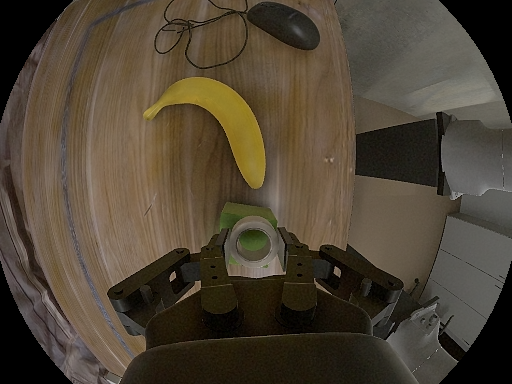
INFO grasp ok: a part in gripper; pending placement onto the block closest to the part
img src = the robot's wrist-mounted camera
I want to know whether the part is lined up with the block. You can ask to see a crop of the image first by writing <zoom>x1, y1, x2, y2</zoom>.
<zoom>190, 180, 330, 320</zoom>
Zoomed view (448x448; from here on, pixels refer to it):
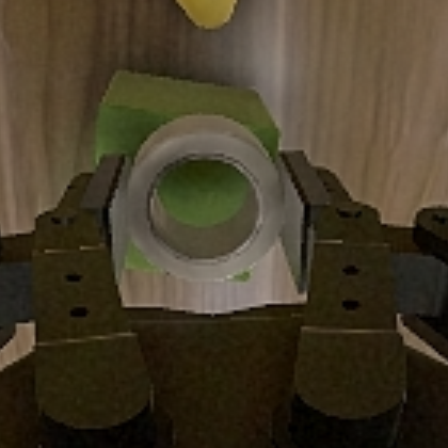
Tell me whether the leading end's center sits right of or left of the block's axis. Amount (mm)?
7 mm right
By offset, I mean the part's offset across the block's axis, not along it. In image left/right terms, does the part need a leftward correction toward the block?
Yes
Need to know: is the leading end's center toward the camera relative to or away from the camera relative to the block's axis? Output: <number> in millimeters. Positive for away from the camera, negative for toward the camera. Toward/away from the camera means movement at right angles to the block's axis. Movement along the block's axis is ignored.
-11
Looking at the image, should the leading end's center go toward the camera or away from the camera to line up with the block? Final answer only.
away
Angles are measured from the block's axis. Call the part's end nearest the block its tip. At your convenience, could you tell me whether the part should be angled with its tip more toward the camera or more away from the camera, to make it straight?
Toward
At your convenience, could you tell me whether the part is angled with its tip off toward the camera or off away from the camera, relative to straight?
Away
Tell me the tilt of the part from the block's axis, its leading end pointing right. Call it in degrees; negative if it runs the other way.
1
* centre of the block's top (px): [178, 201]
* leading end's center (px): [202, 182]
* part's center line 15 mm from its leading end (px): [204, 199]
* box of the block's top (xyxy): [81, 104, 283, 284]
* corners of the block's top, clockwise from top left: [98, 104], [283, 130], [249, 284], [81, 262]
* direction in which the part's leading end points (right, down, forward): [-0.04, -0.05, 1.00]
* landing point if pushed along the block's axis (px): [200, 167]
